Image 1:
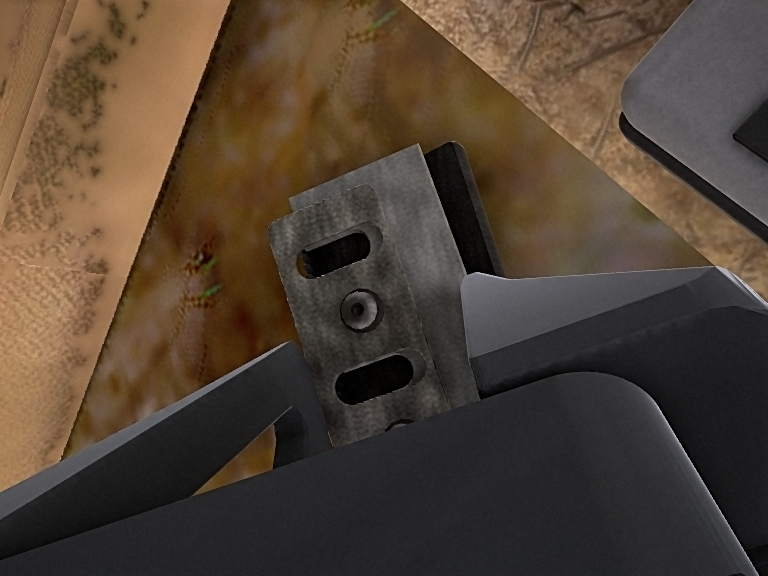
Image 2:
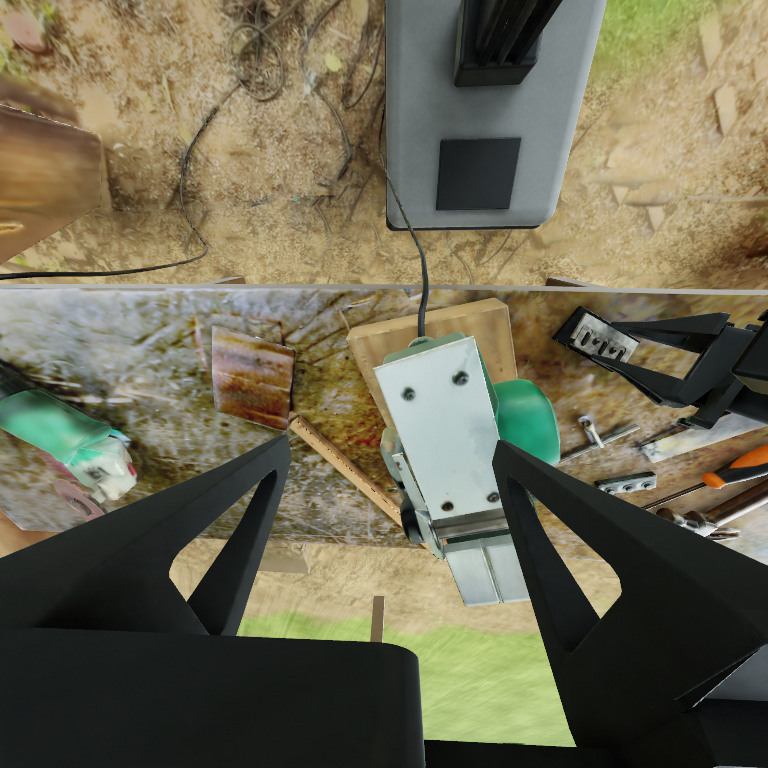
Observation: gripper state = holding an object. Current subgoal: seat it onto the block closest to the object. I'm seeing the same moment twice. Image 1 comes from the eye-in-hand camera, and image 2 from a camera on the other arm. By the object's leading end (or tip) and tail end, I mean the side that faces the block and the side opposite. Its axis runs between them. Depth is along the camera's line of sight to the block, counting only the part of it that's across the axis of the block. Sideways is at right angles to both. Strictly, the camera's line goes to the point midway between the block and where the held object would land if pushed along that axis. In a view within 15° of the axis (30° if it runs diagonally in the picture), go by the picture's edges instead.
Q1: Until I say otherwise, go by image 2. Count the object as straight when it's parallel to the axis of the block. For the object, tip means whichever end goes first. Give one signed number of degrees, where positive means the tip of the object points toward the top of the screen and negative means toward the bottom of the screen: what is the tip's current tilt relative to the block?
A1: -16
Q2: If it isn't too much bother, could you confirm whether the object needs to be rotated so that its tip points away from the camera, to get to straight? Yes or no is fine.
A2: Yes
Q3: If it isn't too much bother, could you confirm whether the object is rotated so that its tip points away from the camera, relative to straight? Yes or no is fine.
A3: No
